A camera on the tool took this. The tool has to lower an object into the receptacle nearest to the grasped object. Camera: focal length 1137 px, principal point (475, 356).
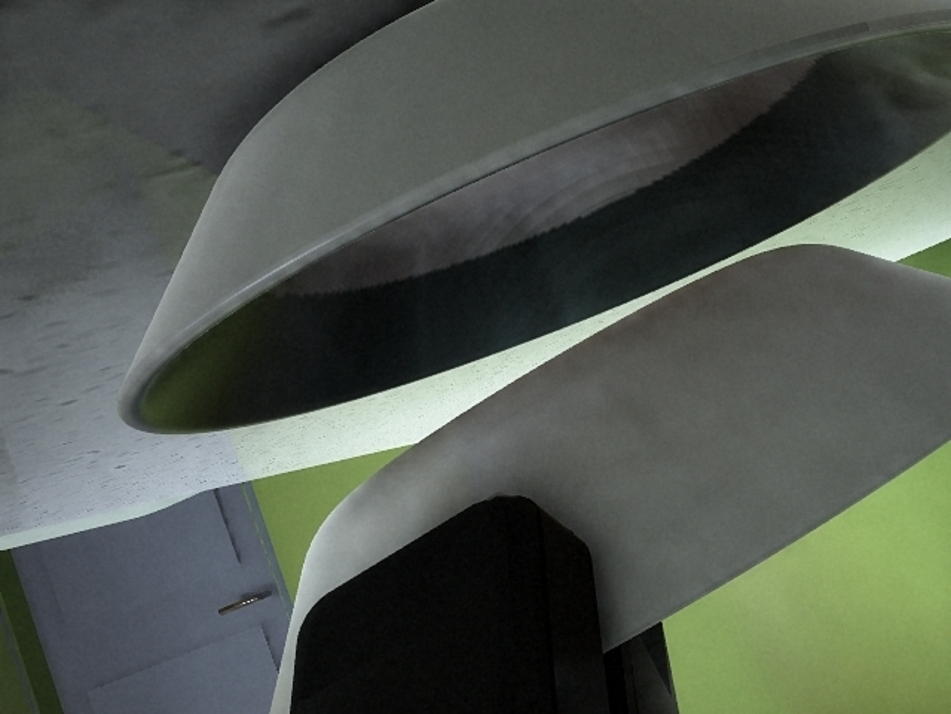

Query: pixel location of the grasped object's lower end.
(555, 381)
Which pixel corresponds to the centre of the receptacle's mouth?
(572, 264)
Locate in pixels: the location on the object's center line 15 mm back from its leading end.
(630, 508)
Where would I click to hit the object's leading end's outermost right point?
(798, 238)
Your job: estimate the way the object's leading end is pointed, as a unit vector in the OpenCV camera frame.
[-0.50, -0.86, 0.13]
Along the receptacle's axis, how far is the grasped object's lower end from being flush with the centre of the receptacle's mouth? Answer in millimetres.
10 mm
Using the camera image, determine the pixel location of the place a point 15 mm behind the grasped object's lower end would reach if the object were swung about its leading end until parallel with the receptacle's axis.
(610, 518)
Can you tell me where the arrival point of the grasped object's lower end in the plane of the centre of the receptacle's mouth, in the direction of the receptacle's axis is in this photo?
(520, 294)
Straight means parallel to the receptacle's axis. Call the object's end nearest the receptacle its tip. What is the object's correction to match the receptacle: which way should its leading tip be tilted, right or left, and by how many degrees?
Right, 8.7 degrees
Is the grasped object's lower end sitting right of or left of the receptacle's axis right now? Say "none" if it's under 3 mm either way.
Left
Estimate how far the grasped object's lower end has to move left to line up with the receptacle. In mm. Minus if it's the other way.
-6
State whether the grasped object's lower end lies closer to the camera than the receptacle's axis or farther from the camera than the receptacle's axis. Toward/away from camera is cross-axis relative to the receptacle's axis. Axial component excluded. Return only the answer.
Farther
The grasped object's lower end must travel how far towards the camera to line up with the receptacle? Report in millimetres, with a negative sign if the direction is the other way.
5
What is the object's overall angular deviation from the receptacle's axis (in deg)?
8.7
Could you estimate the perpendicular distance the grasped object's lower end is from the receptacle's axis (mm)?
8
